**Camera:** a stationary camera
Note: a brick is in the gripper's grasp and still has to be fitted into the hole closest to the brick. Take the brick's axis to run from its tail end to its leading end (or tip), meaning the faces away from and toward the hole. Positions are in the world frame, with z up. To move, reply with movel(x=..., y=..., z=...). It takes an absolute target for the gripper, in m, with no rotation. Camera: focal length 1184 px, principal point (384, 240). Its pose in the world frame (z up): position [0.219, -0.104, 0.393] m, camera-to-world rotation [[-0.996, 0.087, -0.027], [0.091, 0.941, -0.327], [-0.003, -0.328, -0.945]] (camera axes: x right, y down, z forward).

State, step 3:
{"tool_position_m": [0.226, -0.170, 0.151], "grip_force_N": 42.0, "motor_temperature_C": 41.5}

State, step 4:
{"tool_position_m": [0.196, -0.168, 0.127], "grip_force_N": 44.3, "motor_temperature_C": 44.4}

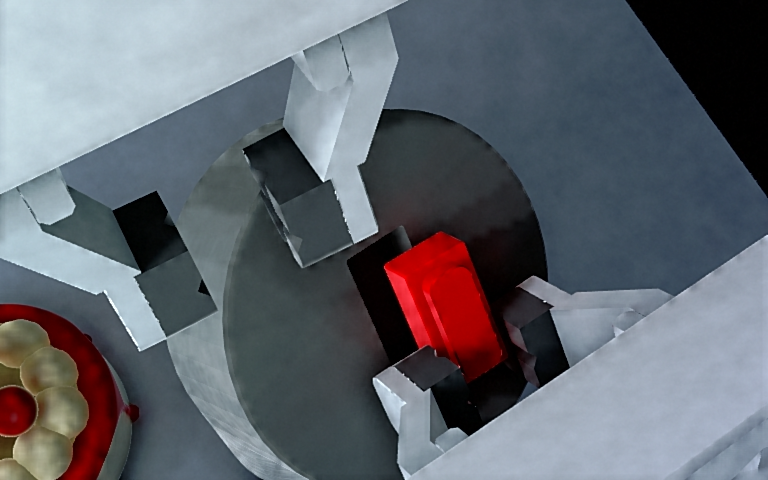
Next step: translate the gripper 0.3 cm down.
movel(x=0.196, y=-0.168, z=0.124)

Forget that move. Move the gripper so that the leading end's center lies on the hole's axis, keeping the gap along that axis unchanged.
movel(x=0.203, y=-0.167, z=0.131)

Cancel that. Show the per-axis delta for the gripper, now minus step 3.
[-0.030, 0.002, -0.024]
